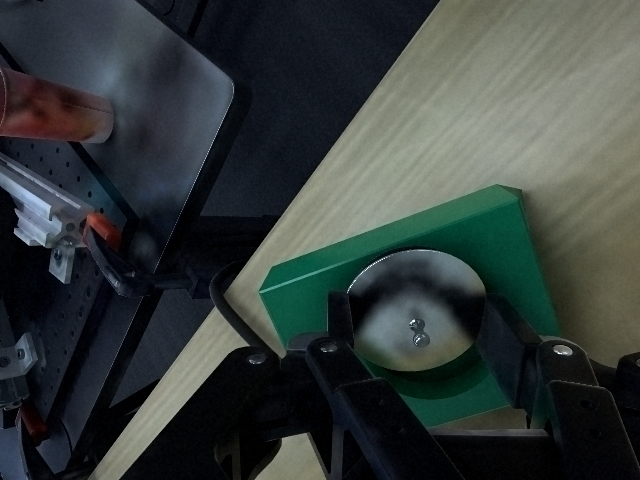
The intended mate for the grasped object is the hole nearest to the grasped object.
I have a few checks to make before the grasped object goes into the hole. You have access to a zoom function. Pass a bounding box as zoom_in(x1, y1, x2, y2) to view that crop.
zoom_in(230, 100, 590, 460)
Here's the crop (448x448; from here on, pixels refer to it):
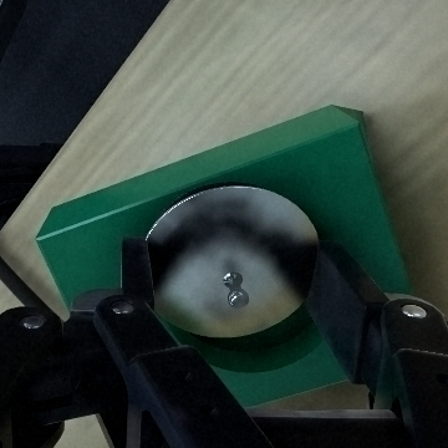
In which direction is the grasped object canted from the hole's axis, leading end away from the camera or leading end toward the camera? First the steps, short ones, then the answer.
Leading end at [224, 251]
20 mm back along its center line: [237, 294]
If it were straight, that would be at [232, 282]
The difference has a component of 13.3 px away from the camera
At about 3.52 px/mm, that's 13.3 / 3.52 = 3.8 mm
Its back end leans asin(3.8 / 20) = 11° that way, so its leading end points toward the camera
Answer: toward
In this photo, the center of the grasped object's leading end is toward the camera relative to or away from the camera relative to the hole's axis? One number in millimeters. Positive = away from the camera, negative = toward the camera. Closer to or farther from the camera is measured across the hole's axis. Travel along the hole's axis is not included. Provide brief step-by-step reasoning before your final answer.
Leading end at [224, 251], hole at [250, 295]
Gap along the axis ≈ 4.8 mm
Pushed straight in, it lands at [223, 245]
Its miss has a component of 55.0 px toward the camera
Scale that way ≈ 3.05 px/mm
Offset = 55.0 / 3.05 = 18.0 mm
Answer: -18.0
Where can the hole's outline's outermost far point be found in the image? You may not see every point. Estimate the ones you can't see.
[270, 370]
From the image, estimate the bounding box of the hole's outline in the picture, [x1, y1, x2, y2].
[161, 211, 342, 372]
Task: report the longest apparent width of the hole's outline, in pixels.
181 px
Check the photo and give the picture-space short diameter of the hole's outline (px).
161 px
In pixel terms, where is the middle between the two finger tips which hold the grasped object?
[225, 264]
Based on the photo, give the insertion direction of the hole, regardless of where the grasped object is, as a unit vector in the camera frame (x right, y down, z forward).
[0.08, -0.27, 0.96]
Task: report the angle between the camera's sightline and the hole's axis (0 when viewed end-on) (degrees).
28 degrees
